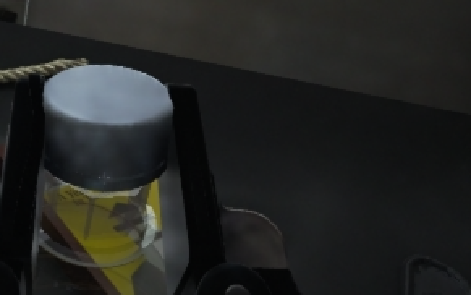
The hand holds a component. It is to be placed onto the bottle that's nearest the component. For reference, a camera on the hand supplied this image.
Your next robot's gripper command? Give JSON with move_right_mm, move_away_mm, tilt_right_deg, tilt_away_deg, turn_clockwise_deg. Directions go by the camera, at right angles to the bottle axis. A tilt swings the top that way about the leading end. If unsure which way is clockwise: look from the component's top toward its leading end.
{"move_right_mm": -0.2, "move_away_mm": -1.5, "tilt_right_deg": 6, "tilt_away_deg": -1, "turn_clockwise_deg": 0}
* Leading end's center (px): [102, 150]
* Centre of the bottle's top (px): [99, 162]
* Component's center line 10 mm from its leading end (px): [106, 109]
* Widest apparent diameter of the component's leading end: 133 px
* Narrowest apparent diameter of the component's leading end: 75 px
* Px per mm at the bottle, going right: 4.7
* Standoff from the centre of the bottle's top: 2.1 mm
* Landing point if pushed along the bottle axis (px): [101, 158]
